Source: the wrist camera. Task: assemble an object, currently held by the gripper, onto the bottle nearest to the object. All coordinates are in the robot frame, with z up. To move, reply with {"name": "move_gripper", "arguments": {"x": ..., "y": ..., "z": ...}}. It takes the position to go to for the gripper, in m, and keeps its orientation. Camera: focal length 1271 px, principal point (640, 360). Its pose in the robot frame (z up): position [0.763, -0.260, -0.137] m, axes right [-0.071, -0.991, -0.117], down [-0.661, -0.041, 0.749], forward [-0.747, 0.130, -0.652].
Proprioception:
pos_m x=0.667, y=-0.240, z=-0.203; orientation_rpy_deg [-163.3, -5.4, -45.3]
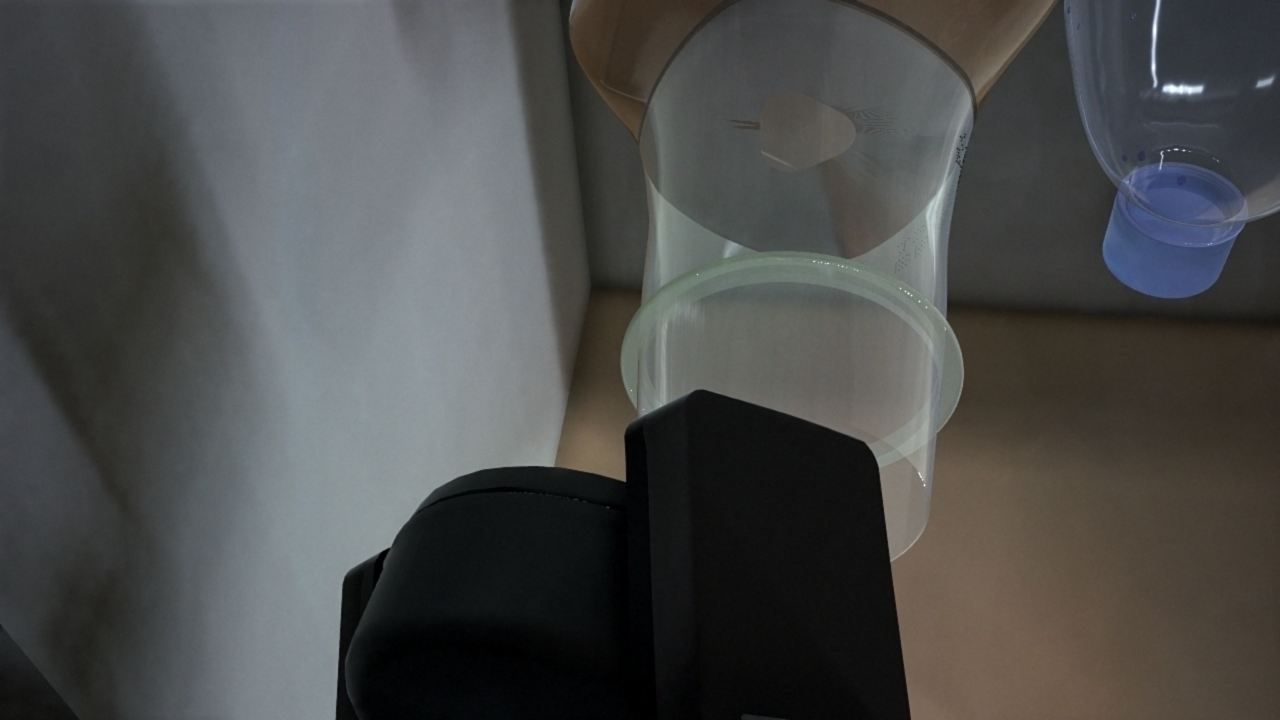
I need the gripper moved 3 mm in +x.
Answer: {"name": "move_gripper", "arguments": {"x": 0.670, "y": -0.240, "z": -0.203}}
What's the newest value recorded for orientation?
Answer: [-163.3, -5.4, -45.3]
